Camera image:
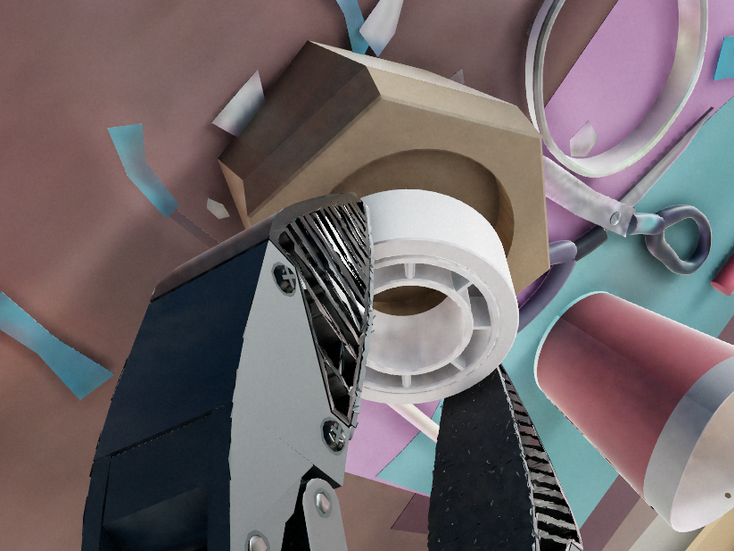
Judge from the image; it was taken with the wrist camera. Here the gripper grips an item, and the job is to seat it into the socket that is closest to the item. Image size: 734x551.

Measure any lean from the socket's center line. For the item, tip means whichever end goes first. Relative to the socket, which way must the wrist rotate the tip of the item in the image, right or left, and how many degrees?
Left, 10.2 degrees
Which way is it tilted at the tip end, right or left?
right
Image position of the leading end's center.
(404, 275)
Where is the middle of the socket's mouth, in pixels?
(412, 245)
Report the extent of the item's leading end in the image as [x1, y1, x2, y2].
[301, 188, 505, 350]
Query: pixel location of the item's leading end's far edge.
(432, 345)
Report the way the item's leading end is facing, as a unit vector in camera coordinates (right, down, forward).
[-0.07, -0.61, 0.79]
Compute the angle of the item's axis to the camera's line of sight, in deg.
38.4°
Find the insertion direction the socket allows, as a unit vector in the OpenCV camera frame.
[-0.25, -0.58, 0.78]
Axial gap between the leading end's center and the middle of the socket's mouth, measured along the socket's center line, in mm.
12 mm
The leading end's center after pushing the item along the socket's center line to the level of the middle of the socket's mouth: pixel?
(393, 248)
